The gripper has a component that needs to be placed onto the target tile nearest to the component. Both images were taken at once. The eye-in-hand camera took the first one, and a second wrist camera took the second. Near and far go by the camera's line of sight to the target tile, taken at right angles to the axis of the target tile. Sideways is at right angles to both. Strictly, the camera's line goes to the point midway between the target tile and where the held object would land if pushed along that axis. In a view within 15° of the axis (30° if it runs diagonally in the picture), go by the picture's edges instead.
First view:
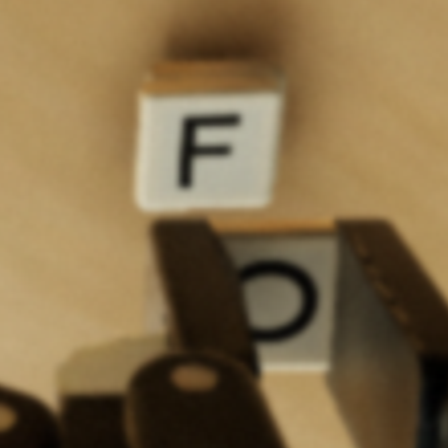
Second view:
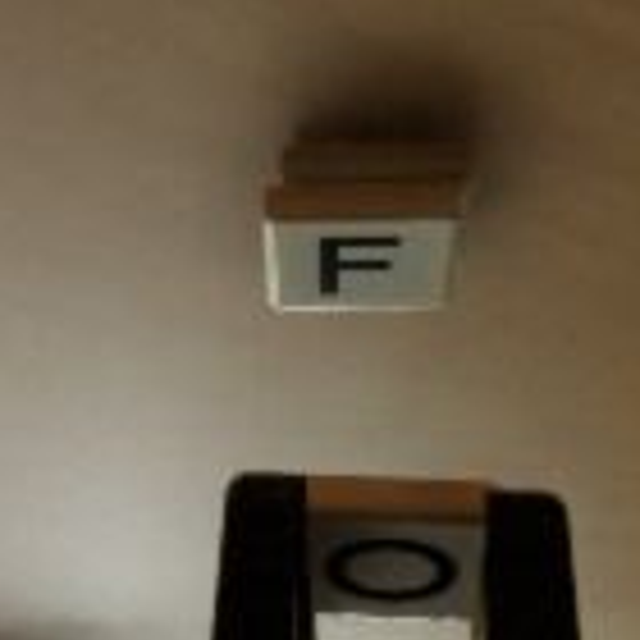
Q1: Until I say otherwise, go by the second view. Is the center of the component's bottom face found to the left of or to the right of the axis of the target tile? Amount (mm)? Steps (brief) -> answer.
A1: Leading end at [391, 529], target tile at [360, 266]
Gap along the axis ≈ 24.3 mm
Pushed straight on, it lands at [379, 291]
Its miss has a component of 17.8 px to the right
Scale that way ≈ 10.11 px/mm
Offset = 17.8 / 10.11 = 1.8 mm
Answer: right, 1.8 mm
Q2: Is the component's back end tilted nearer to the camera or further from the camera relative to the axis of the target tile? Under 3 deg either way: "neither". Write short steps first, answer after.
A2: If it were straight, the component would be seen about 70° from end-on
It's seen about 59° from end-on
Its back end leans 70 - 59 = 11° nearer to the camera, so its leading end points further from the camera
Answer: nearer
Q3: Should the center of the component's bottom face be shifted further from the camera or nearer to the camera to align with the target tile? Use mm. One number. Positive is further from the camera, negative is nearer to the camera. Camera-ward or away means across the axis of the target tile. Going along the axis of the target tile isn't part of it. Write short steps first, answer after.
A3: The second view: leading end at [391, 529], target tile at [360, 266]
The first view: leading end at [262, 287], target tile at [210, 151]
Let g be the gap along the axis, d the offset away from the second view's camera, and s the offset to the right in the second view
s ≈ 1.8 mm
In the second view it looks 23.6 mm out along the axis: 0.87 g + 0.49 d = 23.6
In the first view it looks 17.6 mm out along the axis: 0.54 g + 0.8 d + 0.28 s = 17.6
Solving: g = 24.3 mm, d = 4.9 mm
Answer: -4.9
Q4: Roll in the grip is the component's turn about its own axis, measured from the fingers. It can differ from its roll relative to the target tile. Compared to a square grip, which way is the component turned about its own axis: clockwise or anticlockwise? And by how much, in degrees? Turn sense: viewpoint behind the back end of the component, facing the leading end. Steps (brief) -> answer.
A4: Across its leading end, its midline runs from [287, 524] to [495, 534]
Square in the fingers, that would run from [287, 525] to [495, 533]
So it's rolled about 0°
Answer: 0 deg
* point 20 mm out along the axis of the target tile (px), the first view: [242, 234]
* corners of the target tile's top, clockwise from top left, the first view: [143, 91], [286, 87], [272, 208], [137, 213]
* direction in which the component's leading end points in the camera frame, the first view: [-0.02, -0.33, 0.94]
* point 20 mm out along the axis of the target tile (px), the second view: [368, 462]
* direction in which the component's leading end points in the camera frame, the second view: [0.06, -0.67, 0.74]
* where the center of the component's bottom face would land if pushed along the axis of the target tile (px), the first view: [222, 183]
